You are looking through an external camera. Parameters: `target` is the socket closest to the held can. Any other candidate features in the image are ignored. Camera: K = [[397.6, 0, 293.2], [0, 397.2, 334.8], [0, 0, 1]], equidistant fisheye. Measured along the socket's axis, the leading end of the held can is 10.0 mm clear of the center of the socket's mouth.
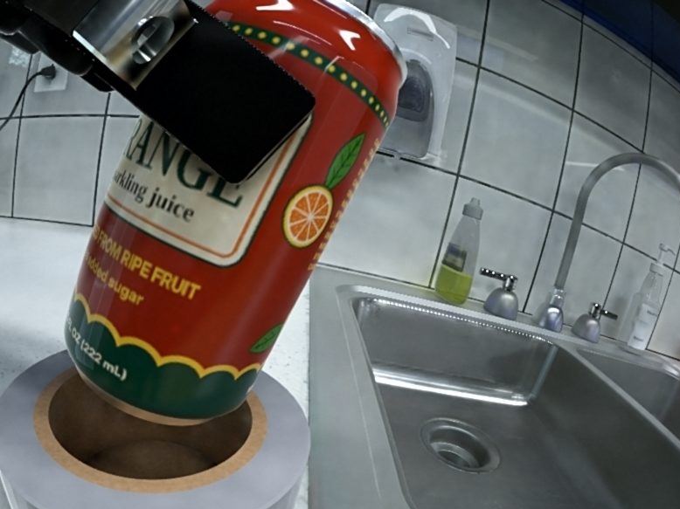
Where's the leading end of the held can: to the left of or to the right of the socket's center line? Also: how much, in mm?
right, 0.1 mm

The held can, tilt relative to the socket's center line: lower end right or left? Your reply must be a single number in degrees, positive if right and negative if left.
-16

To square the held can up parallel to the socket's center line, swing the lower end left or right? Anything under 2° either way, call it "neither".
right

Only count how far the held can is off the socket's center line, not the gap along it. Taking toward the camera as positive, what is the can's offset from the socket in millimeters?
-3.2 mm

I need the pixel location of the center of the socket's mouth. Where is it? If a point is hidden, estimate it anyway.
(150, 406)

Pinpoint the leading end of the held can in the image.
(151, 372)

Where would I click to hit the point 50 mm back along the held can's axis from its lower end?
(216, 214)

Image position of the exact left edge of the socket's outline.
(50, 401)

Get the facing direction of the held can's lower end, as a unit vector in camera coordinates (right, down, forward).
[-0.45, 0.85, 0.29]

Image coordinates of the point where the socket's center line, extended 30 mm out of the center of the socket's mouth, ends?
(153, 314)

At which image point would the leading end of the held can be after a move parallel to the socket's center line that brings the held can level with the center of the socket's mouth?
(150, 400)

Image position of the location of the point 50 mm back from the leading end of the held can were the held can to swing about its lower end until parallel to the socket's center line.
(165, 201)

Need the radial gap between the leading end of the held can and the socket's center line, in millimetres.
3.2 mm
